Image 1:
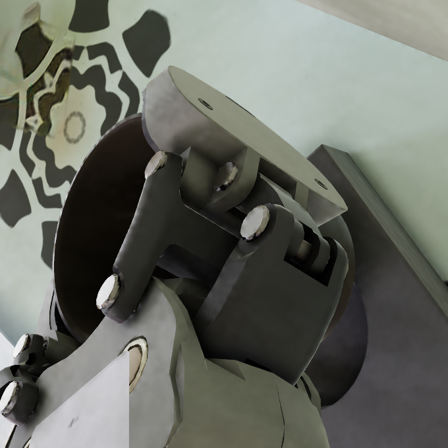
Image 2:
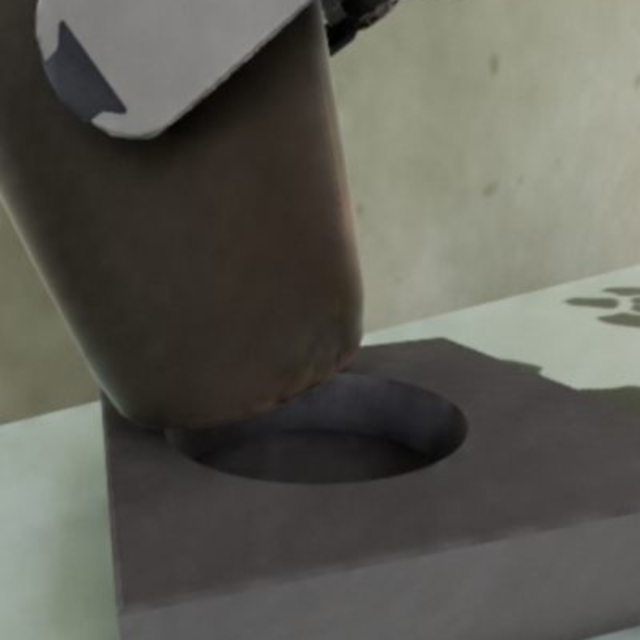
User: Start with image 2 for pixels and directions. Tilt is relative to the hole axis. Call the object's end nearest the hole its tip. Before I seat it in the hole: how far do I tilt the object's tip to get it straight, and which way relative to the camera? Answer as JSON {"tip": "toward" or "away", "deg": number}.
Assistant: {"tip": "toward", "deg": 7}

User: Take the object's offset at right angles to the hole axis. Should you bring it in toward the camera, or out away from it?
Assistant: In toward the camera

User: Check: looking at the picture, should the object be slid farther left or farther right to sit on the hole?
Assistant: Farther right

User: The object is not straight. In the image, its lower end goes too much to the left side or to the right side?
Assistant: right

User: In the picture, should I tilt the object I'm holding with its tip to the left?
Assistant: Yes

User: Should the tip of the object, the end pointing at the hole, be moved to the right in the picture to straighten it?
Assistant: No
